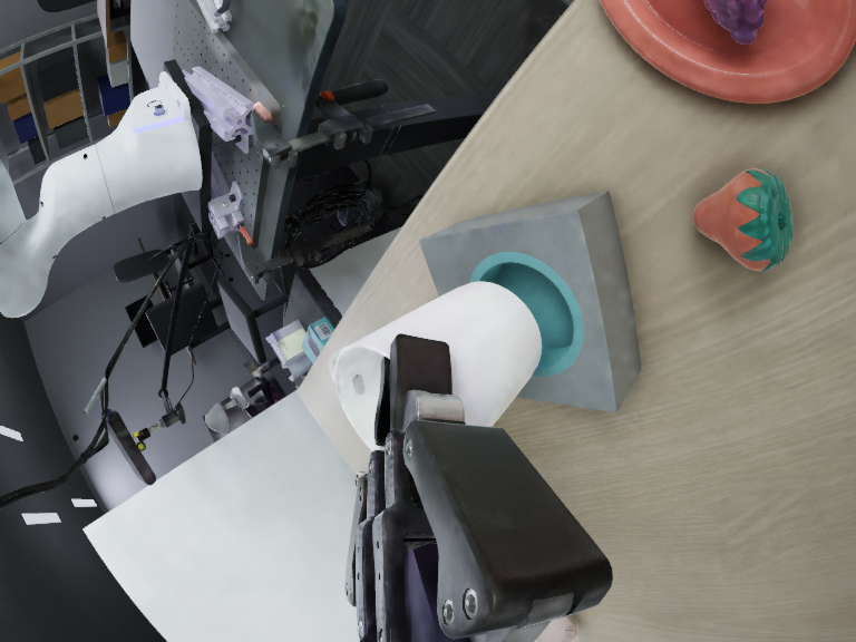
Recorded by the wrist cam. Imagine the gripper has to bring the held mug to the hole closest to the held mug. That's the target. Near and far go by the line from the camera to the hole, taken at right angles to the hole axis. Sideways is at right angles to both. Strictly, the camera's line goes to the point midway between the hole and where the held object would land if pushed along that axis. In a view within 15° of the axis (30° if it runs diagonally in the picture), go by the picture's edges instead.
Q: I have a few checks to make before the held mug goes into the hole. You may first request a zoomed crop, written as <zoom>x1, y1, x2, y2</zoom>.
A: <zoom>430, 230, 630, 430</zoom>
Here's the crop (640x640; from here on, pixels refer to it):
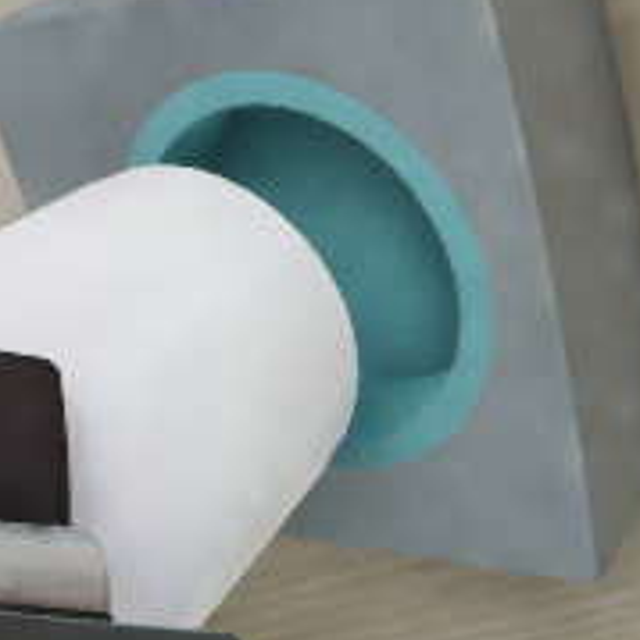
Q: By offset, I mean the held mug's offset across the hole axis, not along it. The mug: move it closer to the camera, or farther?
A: Closer
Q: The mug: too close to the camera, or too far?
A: Too far
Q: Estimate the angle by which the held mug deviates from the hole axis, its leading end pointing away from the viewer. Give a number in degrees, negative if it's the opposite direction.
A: 5.0
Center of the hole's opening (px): (292, 282)
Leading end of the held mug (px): (197, 335)
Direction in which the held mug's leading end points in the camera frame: [0.63, -0.43, 0.65]
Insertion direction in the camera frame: [0.68, -0.45, 0.58]
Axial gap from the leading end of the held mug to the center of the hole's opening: 19.0 mm
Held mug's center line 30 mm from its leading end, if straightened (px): (90, 422)
